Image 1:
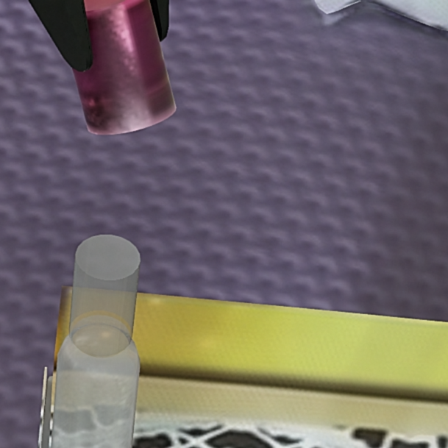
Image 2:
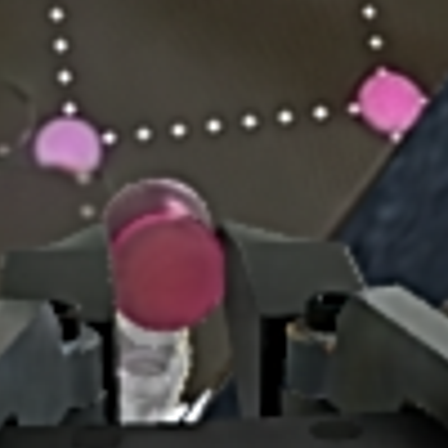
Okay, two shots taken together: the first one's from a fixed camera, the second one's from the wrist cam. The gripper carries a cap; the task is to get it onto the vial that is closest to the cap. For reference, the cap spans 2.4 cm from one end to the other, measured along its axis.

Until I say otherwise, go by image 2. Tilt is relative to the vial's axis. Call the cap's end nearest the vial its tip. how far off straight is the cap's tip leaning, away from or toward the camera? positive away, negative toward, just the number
+31°
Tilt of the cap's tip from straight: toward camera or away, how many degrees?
Away, 31°
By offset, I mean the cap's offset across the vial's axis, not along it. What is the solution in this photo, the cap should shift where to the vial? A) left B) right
B
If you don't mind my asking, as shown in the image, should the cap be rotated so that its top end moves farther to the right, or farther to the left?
Its top end should move 6° farther to the left.
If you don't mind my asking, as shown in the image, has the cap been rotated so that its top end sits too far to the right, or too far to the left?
Its top end sits 6° too far to the right.
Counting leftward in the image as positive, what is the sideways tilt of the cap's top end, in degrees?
-6°
